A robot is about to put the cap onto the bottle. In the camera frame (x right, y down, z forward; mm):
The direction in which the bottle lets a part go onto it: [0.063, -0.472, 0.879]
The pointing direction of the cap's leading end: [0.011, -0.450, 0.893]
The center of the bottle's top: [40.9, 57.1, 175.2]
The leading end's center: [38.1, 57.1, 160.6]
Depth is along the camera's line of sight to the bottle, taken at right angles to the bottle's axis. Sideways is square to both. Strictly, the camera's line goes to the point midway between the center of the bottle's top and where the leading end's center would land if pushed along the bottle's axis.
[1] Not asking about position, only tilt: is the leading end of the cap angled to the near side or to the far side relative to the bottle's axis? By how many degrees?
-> far side, 0.8°

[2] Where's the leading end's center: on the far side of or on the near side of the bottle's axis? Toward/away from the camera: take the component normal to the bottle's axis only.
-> near side

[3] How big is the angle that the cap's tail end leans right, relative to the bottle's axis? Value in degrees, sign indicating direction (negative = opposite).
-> 3.2
